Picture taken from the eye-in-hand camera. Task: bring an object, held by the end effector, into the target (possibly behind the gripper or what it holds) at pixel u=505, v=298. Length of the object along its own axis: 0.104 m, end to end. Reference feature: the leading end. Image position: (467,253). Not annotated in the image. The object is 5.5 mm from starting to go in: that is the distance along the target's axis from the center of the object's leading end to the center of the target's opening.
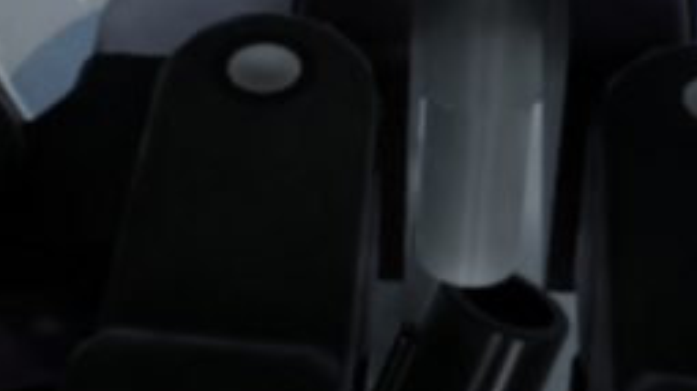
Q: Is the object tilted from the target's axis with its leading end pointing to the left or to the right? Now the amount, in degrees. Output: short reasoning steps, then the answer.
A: Leading end at (467,253)
20 mm back along its center line: (482,53)
If it were straight, that would be at (558,45)
The difference has a component of 64.8 px to the left
At about 12.81 px/mm, that's 64.8 / 12.81 = 5.1 mm
Its tail end leans asin(5.1 / 20) = 15° that way, so its leading end points to the right
Answer: 15° right
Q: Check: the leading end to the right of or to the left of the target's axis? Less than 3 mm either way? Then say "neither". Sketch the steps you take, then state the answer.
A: Leading end at (467,253), target at (505,298)
Gap along the axis ≈ 5.5 mm
Pushed straight in, it lands at (443,307)
Its miss has a component of 53.3 px to the left
Scale that way ≈ 11.79 px/mm
Offset = 53.3 / 11.79 = 4.5 mm
Answer: Left
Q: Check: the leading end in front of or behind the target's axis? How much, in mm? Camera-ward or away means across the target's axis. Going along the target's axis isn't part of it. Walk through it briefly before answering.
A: Leading end at (467,253), target at (505,298)
Gap along the axis ≈ 5.5 mm
Pushed straight in, it lands at (443,307)
Its miss has a component of 34.7 px toward the viewer
Scale that way ≈ 5.07 px/mm
Offset = 34.7 / 5.07 = 6.8 mm
Answer: 6.8 mm in front
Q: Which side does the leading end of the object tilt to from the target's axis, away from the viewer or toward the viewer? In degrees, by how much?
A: 16° away
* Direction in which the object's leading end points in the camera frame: [0.02, 0.85, 0.52]
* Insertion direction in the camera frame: [-0.31, 0.88, 0.36]
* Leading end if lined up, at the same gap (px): (529,246)
